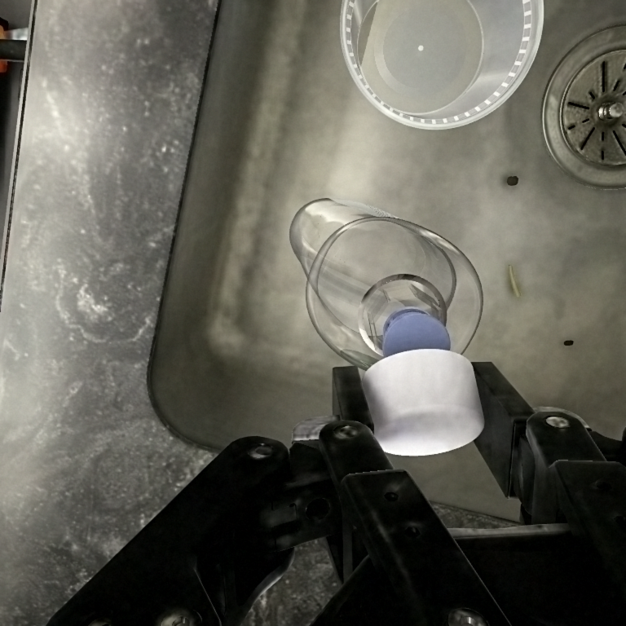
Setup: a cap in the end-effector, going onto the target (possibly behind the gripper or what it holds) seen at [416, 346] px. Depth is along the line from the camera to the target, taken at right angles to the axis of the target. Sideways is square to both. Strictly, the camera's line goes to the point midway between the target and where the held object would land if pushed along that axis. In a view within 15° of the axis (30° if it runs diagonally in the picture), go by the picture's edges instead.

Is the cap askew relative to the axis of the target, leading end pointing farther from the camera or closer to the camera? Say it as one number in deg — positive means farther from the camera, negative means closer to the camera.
-38.1
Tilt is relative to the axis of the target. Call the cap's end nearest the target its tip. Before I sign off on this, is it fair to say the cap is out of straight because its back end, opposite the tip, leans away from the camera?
Yes
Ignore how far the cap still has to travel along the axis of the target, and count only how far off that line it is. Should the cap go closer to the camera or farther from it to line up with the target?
Closer
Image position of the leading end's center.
[416, 377]
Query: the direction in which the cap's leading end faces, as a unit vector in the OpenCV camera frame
[-0.05, -0.81, 0.58]
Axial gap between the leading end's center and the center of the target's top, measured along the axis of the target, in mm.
10.4 mm
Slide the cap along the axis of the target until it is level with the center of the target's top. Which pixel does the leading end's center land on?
[411, 365]
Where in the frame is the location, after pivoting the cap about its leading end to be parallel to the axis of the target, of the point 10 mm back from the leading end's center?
[422, 391]
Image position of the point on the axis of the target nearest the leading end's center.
[422, 358]
